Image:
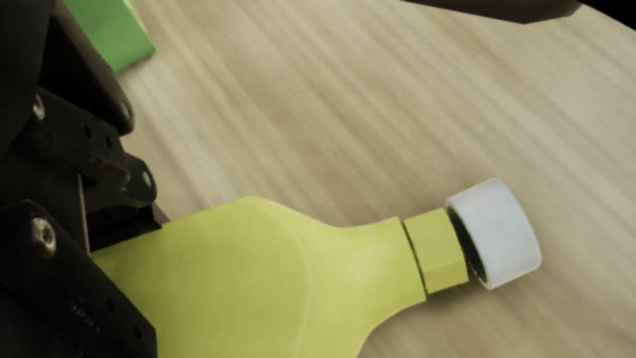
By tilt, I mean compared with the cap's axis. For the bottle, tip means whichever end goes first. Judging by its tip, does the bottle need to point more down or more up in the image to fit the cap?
up
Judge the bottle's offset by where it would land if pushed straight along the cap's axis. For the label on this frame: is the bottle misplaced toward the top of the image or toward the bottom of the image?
Top
